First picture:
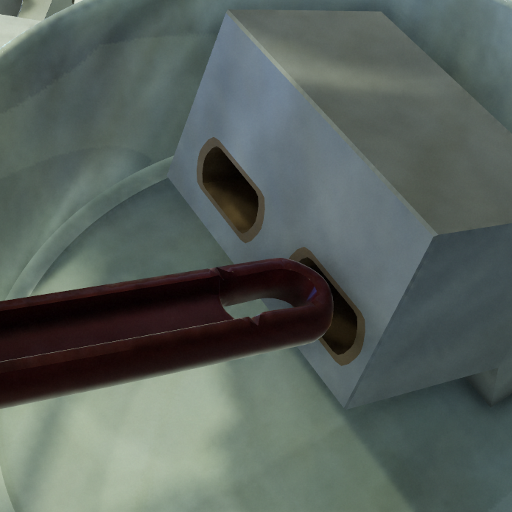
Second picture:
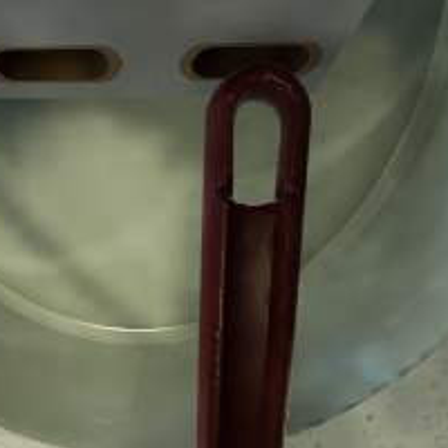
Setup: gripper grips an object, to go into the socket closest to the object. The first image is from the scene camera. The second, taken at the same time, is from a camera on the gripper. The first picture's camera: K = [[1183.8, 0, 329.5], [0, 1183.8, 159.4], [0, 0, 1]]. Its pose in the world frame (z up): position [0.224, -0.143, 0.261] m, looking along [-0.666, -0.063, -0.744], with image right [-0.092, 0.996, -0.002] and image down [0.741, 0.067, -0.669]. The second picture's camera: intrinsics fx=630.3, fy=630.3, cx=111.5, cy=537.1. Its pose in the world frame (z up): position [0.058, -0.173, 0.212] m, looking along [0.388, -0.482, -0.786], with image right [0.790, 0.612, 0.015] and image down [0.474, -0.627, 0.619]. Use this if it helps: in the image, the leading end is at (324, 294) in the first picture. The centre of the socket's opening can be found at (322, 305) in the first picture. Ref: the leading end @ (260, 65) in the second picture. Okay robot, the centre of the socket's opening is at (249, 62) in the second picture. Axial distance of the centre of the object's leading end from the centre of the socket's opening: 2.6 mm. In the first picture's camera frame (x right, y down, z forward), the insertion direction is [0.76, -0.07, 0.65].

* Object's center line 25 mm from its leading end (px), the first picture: (221, 312)
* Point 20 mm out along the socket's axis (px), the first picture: (244, 320)
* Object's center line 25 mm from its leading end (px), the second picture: (252, 209)
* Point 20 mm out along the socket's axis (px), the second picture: (246, 175)
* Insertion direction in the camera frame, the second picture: [-0.01, -0.98, -0.21]
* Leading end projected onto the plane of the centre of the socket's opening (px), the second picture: (261, 49)
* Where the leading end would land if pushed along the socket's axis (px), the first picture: (334, 292)
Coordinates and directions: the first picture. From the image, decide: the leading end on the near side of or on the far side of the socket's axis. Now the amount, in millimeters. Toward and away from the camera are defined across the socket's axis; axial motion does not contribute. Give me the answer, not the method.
4.4 mm to the near side
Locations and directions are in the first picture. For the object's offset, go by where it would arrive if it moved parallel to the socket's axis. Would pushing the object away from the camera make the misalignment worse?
No
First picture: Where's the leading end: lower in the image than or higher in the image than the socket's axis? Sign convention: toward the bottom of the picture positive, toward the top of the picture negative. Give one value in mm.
-2.1
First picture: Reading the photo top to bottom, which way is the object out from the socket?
Toward the top
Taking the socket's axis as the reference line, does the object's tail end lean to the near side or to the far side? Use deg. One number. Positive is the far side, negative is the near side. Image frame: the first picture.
1
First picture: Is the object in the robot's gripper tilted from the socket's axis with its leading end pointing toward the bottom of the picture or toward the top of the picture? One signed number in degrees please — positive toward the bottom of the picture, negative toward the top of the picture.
0
